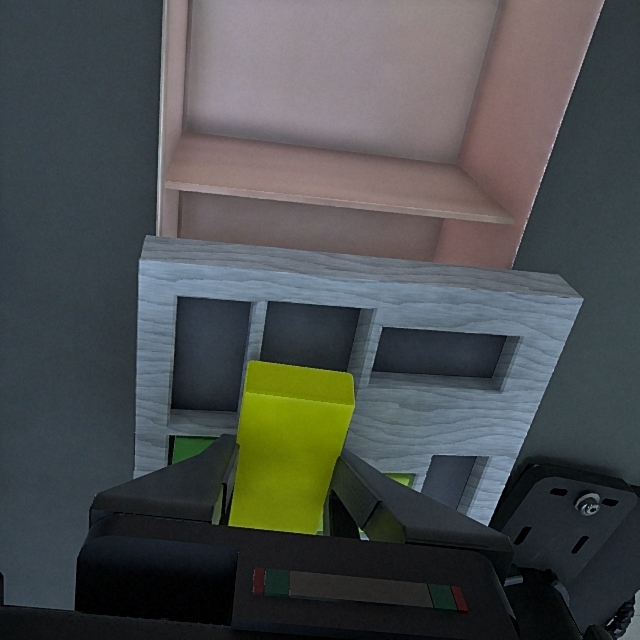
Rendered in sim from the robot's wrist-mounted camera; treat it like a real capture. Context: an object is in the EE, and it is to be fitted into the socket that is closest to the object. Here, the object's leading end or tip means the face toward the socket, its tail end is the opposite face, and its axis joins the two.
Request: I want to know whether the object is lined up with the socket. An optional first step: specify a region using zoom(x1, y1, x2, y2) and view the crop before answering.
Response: zoom(140, 250, 480, 590)
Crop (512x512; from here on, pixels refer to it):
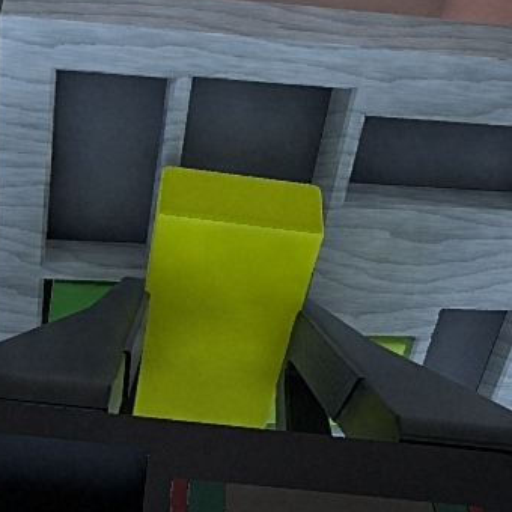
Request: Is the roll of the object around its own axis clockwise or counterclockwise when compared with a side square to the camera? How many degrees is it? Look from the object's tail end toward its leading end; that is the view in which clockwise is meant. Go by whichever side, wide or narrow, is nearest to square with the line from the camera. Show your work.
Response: Across its leading end, its midline runs from (146, 273) to (291, 290)
Square to the camera, that would run from (146, 279) to (292, 285)
So it's rolled about 6° clockwise
Answer: 6° clockwise
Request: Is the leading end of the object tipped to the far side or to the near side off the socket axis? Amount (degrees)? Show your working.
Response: Leading end at (219, 282)
10 mm back along its center line: (217, 322)
If it were straight, that would be at (224, 317)
The difference has a component of 3.8 px to the far side
At about 3.92 px/mm, that's 3.8 / 3.92 = 1.0 mm
Its tail end leans asin(1.0 / 10) = 6° that way, so its leading end points to the near side
Answer: 6° to the near side
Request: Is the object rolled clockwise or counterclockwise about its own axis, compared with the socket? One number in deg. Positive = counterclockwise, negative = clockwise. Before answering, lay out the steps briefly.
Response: Across its leading end, its midline runs from (146, 273) to (291, 290)
Matched to the socket, that would run from (146, 273) to (291, 290)
So it's rolled about 0°
Answer: 0
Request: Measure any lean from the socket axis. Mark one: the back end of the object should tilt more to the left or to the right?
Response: right
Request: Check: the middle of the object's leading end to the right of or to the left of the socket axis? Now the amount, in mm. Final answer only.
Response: 8.4 mm left
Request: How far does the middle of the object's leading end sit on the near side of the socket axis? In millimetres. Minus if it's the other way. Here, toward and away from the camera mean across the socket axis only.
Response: -5.1
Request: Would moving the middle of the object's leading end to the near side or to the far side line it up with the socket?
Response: Near side
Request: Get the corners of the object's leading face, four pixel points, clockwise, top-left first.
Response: (163, 162), (322, 182), (265, 379), (133, 365)
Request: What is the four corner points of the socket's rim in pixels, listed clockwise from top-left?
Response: (190, 75), (356, 88), (299, 325), (156, 321)
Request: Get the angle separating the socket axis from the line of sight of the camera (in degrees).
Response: 38
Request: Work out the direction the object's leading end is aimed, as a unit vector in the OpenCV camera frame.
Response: [0.00, -0.61, 0.79]
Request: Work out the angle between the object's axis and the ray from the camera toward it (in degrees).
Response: 48
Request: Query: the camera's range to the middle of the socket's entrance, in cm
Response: 19.6 cm
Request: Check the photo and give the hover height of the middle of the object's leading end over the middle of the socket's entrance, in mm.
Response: 13.7
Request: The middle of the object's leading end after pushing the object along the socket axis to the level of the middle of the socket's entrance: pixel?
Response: (213, 238)
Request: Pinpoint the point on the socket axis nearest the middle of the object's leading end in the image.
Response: (258, 254)
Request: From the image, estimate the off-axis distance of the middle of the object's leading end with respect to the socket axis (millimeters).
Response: 9.8
